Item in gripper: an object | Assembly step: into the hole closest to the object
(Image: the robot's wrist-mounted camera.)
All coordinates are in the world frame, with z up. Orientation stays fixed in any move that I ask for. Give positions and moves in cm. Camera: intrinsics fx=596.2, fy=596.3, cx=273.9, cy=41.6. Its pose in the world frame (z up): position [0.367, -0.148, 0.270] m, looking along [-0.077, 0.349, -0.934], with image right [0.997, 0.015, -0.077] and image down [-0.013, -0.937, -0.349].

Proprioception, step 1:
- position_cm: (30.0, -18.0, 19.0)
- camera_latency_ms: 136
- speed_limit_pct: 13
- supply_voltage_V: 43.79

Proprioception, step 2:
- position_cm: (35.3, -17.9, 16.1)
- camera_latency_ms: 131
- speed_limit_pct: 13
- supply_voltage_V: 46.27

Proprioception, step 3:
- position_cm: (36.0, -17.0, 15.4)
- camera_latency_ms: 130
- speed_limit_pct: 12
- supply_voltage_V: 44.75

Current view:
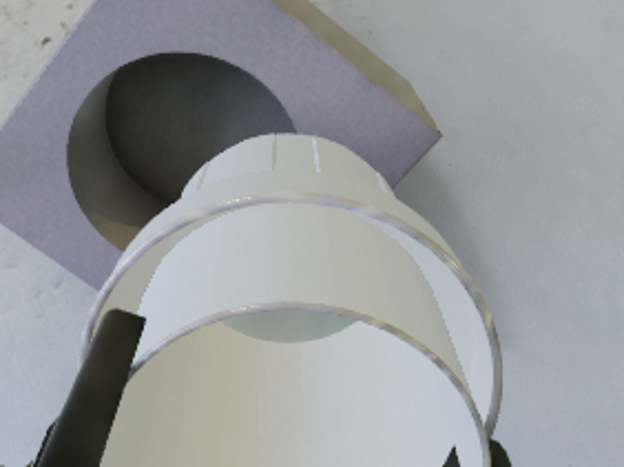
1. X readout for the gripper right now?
36.0
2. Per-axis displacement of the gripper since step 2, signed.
(0.7, 0.9, -0.7)
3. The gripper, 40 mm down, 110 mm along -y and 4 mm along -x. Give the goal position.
(35.6, -28.0, 11.4)
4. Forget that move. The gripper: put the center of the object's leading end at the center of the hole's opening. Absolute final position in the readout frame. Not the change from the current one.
(32.7, -14.8, 12.9)
